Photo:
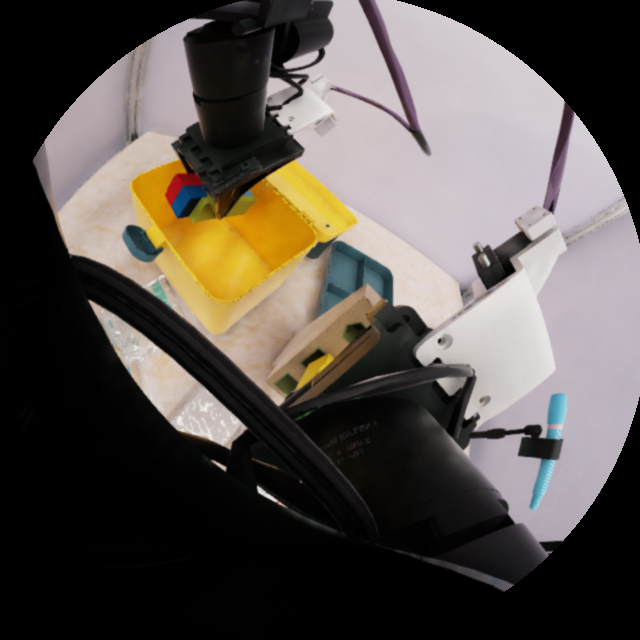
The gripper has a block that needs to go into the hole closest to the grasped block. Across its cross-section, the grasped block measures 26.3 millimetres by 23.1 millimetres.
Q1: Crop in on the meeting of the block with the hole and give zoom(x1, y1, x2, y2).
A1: zoom(270, 300, 370, 400)
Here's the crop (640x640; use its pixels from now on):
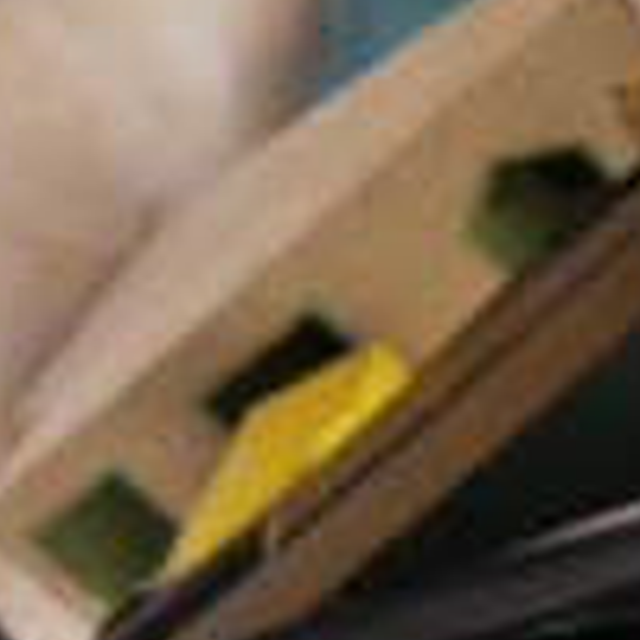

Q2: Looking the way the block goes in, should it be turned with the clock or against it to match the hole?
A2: Against it

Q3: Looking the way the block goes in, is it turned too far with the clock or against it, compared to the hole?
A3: With it

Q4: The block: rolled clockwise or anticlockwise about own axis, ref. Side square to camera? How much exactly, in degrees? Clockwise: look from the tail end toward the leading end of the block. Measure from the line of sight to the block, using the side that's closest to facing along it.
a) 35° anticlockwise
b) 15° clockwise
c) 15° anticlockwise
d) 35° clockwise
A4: d
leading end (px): (358, 428)
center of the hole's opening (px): (311, 410)
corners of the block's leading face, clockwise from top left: (248, 408), (380, 336), (472, 448), (338, 513)
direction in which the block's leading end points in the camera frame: [0.25, -0.40, 0.88]
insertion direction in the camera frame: [0.26, -0.42, 0.87]
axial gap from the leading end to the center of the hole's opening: 0.5 mm
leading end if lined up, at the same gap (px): (310, 412)
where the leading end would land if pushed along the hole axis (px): (359, 427)
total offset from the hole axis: 7.8 mm
